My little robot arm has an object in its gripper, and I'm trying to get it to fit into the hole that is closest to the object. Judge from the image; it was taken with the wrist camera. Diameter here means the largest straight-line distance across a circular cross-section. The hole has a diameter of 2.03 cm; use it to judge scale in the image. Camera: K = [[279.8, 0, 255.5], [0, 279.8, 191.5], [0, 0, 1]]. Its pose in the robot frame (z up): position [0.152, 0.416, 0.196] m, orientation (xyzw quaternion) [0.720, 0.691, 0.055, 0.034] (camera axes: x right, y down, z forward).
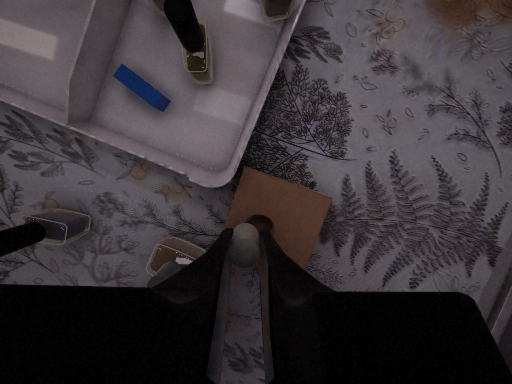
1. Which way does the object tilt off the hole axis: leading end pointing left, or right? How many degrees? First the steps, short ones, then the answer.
Leading end at [245, 235]
20 mm back along its center line: [244, 247]
If it were straight, that would be at [245, 247]
The difference has a component of 0.4 px left
At about 2.04 px/mm, that's 0.4 / 2.04 = 0.2 mm
Its tail end leans asin(0.2 / 20) = 1° that way, so its leading end points right
=> 1 deg right
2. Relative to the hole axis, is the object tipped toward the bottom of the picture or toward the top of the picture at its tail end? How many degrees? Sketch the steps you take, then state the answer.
Leading end at [245, 235]
20 mm back along its center line: [244, 247]
If it were straight, that would be at [245, 247]
The difference has a component of 0.1 px toward the top of the picture
At about 1.97 px/mm, that's 0.1 / 1.97 = 0.1 mm
Its tail end leans asin(0.1 / 20) = 0° that way
=> 0 deg
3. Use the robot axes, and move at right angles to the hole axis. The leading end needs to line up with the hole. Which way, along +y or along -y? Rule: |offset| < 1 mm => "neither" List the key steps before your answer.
Move right ≈ 8.3 mm, along [0.04, 1.00, 0.00]
Move toward the bottom of the picture ≈ 2.2 mm, along [1.00, -0.04, 0.00]
y: 8.3 × 1.0 + 2.2 × -0.04 = 8.2 mm
=> +y
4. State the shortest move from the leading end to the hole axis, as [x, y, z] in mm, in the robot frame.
[2.5, 8.2, 0.0]
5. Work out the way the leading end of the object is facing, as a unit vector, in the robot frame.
[0.00, 0.01, -1.00]
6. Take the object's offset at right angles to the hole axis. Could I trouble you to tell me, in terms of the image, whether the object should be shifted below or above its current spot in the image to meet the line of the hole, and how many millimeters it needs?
Below, 2.2 mm
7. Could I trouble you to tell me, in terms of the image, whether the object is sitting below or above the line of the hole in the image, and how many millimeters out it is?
Above, 2.2 mm
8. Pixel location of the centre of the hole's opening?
[258, 230]
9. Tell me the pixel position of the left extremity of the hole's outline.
[242, 230]
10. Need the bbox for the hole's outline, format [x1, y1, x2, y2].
[242, 214, 274, 245]
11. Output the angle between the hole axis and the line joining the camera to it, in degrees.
15
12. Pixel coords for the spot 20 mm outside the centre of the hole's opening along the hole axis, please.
[260, 239]
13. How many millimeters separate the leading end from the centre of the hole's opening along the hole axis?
20.0 mm
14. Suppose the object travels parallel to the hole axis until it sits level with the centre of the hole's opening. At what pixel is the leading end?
[245, 226]
